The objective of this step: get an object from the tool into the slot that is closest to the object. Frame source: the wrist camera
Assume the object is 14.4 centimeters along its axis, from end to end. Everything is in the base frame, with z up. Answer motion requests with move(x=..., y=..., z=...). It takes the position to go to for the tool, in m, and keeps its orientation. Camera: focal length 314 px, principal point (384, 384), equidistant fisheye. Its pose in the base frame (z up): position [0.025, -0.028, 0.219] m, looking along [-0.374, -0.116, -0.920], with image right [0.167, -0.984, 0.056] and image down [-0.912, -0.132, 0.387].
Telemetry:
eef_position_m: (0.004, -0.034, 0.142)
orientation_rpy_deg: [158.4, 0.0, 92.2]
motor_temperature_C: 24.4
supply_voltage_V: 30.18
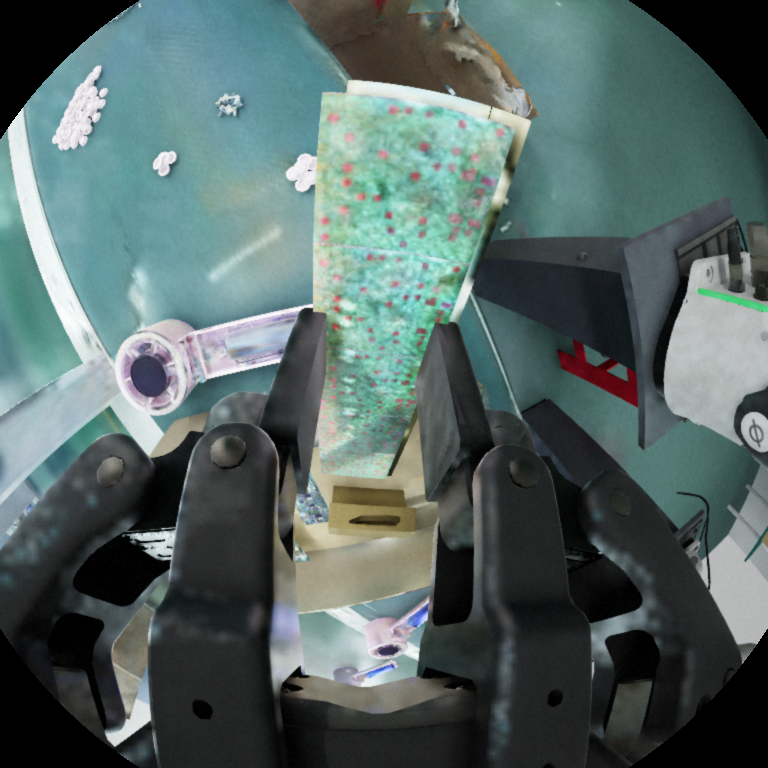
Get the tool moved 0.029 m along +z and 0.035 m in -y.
move(x=0.004, y=-0.069, z=0.171)

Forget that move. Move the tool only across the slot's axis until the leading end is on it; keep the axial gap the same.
move(x=0.003, y=-0.053, z=0.145)
